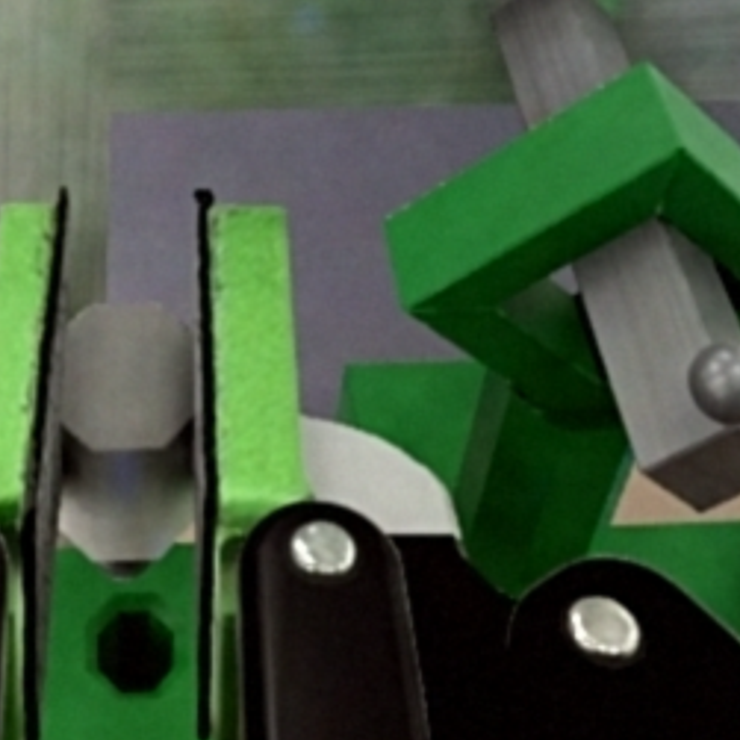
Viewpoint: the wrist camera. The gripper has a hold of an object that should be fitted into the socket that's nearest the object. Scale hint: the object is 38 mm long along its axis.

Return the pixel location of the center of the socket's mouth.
(136, 644)

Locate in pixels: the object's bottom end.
(123, 565)

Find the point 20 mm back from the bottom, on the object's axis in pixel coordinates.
(124, 470)

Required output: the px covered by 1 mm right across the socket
8.6

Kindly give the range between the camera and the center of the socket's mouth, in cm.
20.0 cm

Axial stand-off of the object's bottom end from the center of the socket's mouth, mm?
14.9 mm

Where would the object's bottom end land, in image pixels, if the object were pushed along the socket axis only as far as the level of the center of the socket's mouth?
(121, 631)

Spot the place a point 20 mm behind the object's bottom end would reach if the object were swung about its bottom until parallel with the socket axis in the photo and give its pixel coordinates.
(126, 465)

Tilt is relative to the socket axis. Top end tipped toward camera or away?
toward

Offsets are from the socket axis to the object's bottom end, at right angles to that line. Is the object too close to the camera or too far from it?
Too far

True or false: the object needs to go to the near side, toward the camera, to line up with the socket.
True

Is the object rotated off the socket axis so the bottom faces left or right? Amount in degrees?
0.6° right
